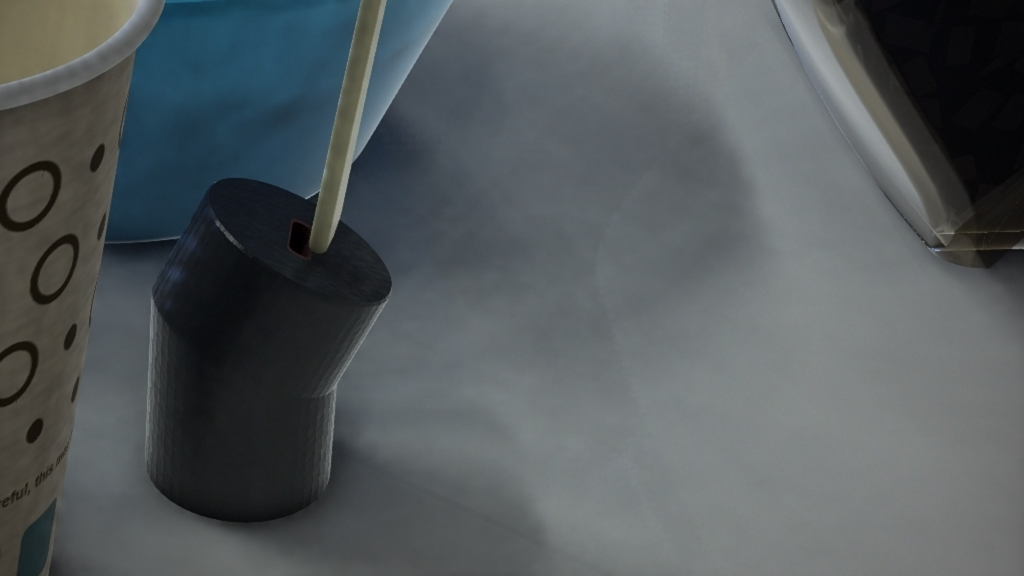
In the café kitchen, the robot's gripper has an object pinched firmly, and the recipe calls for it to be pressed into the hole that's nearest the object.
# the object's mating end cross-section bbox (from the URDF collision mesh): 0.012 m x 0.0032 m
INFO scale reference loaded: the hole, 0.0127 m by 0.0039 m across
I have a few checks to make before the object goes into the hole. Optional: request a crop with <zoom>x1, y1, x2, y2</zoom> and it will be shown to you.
<zoom>260, 80, 500, 320</zoom>
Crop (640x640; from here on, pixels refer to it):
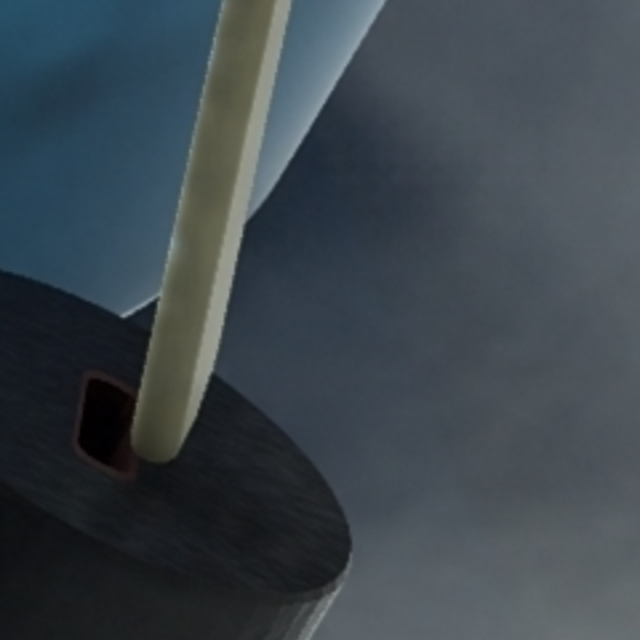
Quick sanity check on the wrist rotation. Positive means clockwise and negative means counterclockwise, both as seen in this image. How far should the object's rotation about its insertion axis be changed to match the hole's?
-6°
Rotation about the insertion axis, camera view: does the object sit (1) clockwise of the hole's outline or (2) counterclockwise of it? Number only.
1
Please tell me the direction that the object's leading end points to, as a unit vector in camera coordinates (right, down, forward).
[-0.19, 0.72, 0.67]
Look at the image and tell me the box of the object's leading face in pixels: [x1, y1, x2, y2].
[132, 378, 201, 479]
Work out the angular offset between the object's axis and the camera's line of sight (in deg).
48
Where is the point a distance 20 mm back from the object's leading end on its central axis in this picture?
(214, 195)
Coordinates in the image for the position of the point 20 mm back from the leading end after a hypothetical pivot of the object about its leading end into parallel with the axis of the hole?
(317, 176)
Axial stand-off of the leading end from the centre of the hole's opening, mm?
1.7 mm
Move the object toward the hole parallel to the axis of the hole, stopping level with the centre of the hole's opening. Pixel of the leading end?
(154, 449)
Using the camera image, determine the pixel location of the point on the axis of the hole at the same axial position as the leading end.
(121, 404)
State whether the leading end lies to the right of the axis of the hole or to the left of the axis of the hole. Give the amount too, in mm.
3.3 mm right
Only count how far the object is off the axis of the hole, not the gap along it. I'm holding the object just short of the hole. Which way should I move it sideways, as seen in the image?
Left.
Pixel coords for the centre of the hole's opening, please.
(109, 424)
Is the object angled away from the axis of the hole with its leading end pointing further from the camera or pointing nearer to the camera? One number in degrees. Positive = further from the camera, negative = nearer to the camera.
+22
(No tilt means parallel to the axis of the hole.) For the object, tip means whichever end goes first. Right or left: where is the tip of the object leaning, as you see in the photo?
right
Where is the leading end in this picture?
(166, 428)
